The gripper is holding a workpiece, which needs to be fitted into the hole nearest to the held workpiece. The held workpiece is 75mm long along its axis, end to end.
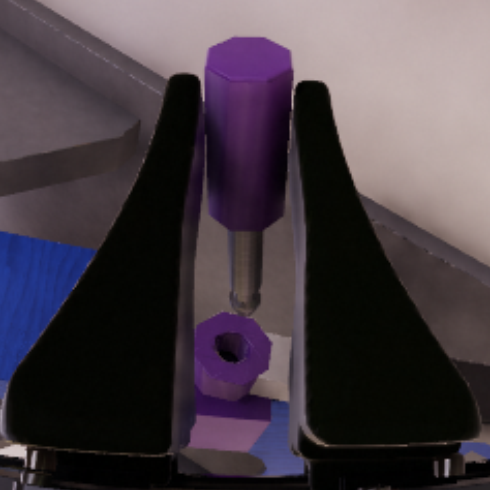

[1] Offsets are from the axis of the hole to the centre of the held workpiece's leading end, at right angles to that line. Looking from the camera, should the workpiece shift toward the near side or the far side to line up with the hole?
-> Near side
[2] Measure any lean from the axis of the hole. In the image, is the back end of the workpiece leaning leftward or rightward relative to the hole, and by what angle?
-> Leftward, 13°
